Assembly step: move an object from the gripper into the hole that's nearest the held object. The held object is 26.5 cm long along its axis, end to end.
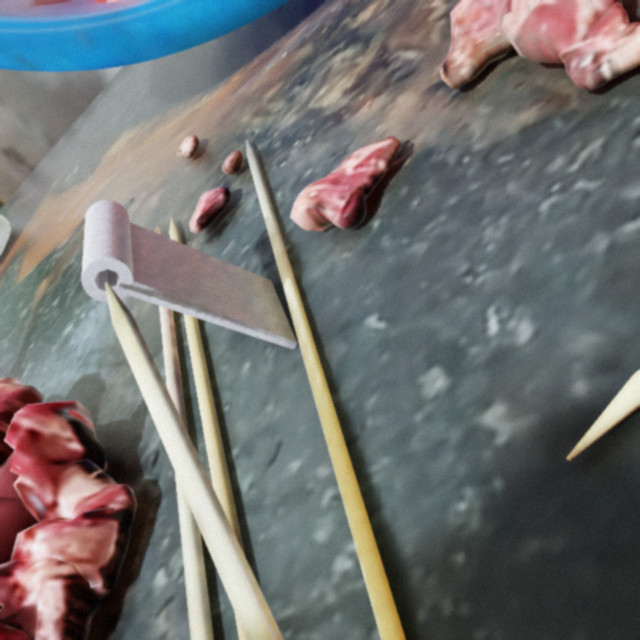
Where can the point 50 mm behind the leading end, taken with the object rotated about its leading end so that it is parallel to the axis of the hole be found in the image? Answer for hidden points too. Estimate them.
[106, 410]

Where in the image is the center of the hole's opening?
[107, 280]

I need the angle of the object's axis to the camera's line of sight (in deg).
35°

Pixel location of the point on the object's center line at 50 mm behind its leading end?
[171, 427]

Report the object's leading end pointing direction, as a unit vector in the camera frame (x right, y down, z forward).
[-0.44, -0.57, 0.69]

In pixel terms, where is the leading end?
[106, 283]

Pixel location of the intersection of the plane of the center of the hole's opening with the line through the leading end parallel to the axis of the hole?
[106, 280]

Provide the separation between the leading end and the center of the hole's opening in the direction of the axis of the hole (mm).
1.2 mm

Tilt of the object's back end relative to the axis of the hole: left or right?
Right

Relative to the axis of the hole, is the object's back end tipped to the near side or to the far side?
Far side

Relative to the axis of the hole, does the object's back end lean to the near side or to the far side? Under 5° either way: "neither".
Far side

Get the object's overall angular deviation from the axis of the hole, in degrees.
15°
